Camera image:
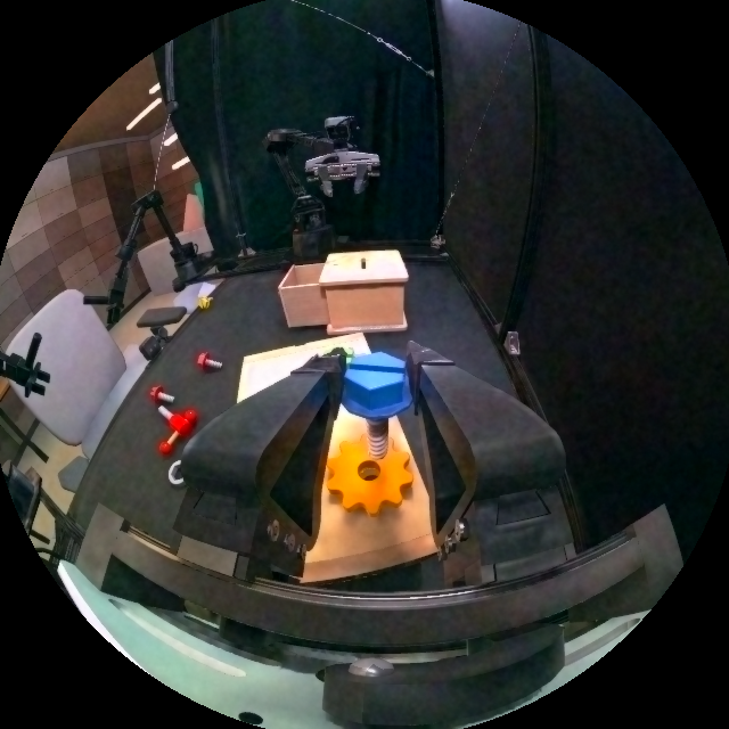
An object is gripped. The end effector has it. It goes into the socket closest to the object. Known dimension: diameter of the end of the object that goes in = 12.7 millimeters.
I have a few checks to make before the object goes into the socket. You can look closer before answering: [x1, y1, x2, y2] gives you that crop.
[330, 390, 450, 510]
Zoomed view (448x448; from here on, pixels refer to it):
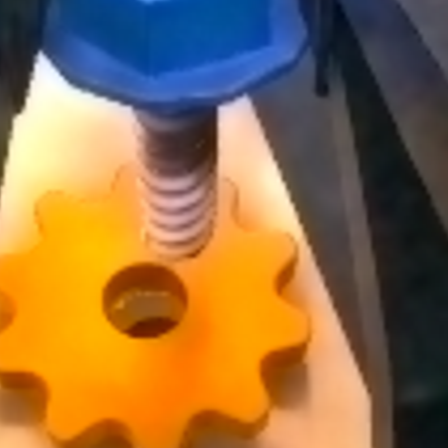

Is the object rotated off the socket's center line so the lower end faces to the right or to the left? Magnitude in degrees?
1 degree left

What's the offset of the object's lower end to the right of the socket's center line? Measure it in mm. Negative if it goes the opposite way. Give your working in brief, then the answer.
Lower end at [179, 232], socket at [144, 300]
Gap along the axis ≈ 11.0 mm
Pushed straight in, it lands at [180, 262]
Its miss has a component of 38.2 px to the right
Scale that way ≈ 6.25 px/mm
Offset = 38.2 / 6.25 = 6.1 mm
Final answer: +6.1

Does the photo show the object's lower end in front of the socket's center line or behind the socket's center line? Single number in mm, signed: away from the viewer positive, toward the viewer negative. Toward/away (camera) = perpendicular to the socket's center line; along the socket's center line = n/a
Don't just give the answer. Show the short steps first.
Lower end at [179, 232], socket at [144, 300]
Gap along the axis ≈ 11.0 mm
Pushed straight in, it lands at [180, 262]
Its miss has a component of 35.1 px away from the viewer
Scale that way ≈ 5.47 px/mm
Offset = 35.1 / 5.47 = 6.4 mm
Final answer: +6.4

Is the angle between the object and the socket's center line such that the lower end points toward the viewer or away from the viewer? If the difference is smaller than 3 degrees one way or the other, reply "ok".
toward

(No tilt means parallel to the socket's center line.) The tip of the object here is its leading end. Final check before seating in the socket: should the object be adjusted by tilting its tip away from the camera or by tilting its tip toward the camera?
It should be adjusted by tilting its tip 8° away from the camera.

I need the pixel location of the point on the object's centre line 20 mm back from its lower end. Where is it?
[176, 148]

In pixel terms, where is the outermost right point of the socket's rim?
[187, 297]

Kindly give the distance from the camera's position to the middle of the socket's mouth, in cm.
15.9 cm

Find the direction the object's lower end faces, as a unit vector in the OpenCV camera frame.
[0.05, 0.82, 0.57]

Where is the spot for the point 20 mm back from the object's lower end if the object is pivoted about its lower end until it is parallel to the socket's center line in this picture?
[176, 164]

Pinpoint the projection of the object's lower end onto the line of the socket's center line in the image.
[141, 271]

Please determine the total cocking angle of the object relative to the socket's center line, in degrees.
8
